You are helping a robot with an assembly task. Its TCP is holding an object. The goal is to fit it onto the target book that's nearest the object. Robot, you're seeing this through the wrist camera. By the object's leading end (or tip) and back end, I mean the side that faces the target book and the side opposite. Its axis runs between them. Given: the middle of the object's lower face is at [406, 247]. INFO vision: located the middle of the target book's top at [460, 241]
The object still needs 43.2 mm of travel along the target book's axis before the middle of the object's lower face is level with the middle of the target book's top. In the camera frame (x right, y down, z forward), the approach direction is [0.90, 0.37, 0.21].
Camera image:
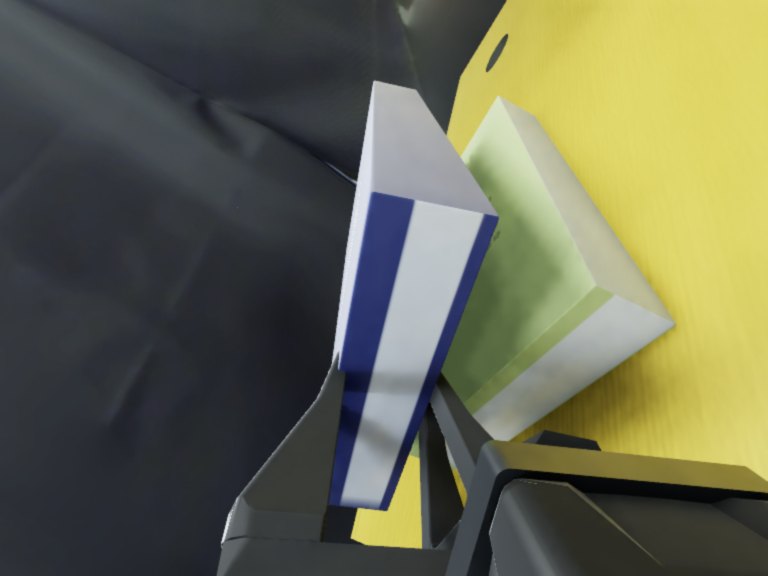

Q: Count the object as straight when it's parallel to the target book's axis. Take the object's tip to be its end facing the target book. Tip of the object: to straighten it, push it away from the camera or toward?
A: Away
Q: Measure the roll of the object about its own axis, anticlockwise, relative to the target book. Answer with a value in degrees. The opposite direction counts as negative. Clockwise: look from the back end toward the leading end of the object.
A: +8
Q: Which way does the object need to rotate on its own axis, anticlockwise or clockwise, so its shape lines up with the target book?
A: clockwise
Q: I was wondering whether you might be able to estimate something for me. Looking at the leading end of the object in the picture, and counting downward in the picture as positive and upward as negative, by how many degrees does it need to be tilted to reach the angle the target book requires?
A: +14°
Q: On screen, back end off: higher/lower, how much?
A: Lower, 14°
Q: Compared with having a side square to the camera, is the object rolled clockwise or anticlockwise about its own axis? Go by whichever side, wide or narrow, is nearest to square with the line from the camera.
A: clockwise
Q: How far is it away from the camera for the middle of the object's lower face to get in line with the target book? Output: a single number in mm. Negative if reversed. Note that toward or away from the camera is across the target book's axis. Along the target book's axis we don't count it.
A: +31.6
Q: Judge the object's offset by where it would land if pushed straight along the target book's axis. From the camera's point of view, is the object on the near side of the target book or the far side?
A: The near side.
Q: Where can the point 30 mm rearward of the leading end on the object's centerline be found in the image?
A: [360, 239]
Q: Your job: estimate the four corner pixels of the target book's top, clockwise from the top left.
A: [498, 94], [597, 285], [405, 454], [415, 227]
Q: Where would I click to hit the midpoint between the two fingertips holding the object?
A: [384, 366]
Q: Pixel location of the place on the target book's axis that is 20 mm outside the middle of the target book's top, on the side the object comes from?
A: [436, 230]
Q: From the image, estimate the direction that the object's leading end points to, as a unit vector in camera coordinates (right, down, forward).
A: [0.98, 0.15, 0.12]
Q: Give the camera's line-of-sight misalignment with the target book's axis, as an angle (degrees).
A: 70°
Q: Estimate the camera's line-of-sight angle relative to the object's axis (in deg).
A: 81°
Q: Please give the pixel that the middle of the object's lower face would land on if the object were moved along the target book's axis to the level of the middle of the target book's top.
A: [463, 272]
